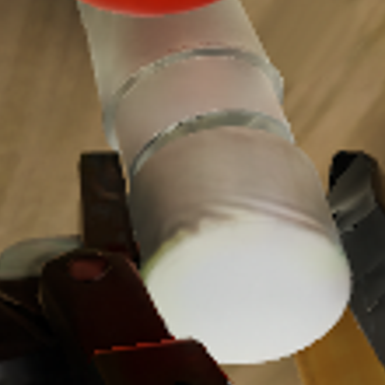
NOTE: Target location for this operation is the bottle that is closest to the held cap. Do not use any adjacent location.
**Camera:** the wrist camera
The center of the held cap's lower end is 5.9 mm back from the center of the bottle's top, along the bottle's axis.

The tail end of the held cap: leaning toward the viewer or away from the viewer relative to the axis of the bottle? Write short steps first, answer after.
If it were straight, the held cap would be seen about 57° from end-on
It's seen about 46° from end-on
Its tail end leans 57 - 46 = 11° toward the viewer, so its leading end points away from the viewer
Answer: Toward
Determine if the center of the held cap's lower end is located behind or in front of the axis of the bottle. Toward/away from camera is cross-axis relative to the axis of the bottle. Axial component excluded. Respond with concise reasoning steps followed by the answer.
Leading end at x=222, y=201, bottle at x=212, y=167
Gap along the axis ≈ 5.9 mm
Pushed straight on, it lands at x=213, y=172
Its miss has a component of 5.6 px away from the viewer
Scale that way ≈ 3.41 px/mm
Offset = 5.6 / 3.41 = 1.6 mm
Answer: Behind
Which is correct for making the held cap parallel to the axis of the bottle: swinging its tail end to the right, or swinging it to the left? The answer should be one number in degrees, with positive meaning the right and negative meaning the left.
3
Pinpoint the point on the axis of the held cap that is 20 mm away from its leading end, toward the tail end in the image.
x=246, y=299
